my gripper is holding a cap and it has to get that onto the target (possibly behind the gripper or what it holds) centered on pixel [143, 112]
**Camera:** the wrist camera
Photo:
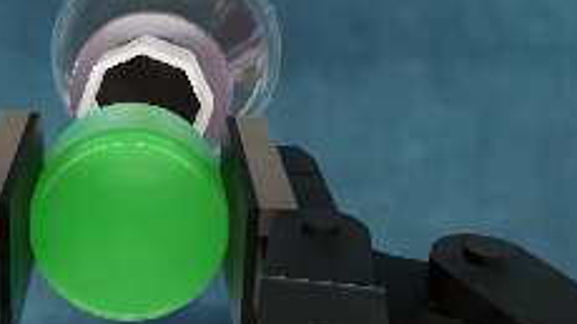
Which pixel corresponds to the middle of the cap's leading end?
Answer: (131, 191)
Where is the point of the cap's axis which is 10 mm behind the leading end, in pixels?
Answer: (130, 210)
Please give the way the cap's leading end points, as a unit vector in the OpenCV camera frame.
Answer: [0.01, -0.18, 0.98]
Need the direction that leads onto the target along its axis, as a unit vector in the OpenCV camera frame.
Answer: [0.07, -0.15, 0.99]
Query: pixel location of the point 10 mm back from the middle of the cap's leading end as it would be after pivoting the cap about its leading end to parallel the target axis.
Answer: (126, 208)
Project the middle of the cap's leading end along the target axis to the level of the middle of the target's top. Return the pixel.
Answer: (139, 164)
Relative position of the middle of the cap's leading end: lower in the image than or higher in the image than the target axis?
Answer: lower
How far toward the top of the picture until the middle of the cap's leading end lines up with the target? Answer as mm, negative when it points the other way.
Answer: 10
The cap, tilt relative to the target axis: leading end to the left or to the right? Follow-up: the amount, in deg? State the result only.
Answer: 4° left
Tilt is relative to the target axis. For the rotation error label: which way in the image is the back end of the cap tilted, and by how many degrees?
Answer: Right, 4°
